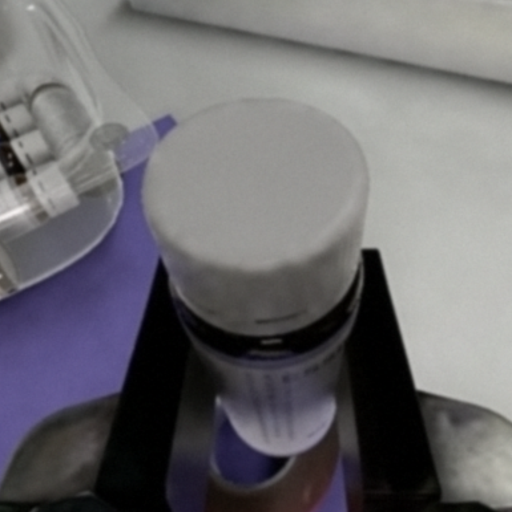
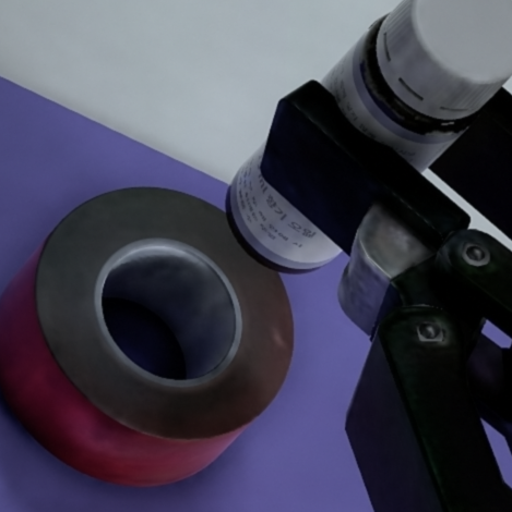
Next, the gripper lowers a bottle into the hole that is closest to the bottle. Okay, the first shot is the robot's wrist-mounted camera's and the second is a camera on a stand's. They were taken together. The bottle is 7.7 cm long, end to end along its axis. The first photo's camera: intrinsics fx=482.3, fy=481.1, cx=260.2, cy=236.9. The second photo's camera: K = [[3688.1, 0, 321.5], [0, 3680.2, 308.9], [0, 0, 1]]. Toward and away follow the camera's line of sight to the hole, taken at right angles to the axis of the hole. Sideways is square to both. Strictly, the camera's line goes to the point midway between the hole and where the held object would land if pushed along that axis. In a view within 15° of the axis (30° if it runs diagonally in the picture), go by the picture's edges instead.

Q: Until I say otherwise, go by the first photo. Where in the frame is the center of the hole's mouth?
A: (249, 432)

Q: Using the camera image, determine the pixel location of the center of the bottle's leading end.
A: (281, 402)

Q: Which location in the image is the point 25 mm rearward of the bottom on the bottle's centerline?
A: (276, 363)

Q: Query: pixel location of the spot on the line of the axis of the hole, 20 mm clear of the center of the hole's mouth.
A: (242, 413)

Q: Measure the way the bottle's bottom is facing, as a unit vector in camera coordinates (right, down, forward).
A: [0.07, 0.56, 0.82]

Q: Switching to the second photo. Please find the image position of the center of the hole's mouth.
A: (170, 311)

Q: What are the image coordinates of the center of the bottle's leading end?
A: (282, 218)

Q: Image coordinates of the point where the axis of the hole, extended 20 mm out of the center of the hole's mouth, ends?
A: (211, 268)

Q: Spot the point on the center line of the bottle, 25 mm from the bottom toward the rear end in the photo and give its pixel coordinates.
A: (339, 159)

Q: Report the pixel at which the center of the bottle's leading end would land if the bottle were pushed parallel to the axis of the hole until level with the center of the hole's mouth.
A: (211, 291)

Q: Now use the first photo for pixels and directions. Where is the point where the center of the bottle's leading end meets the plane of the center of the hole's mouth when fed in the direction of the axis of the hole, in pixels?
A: (285, 436)

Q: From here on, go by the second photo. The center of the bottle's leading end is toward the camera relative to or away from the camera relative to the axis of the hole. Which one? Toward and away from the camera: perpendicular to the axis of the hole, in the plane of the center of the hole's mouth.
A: Away

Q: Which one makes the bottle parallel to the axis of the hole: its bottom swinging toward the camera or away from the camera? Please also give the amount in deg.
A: 0°
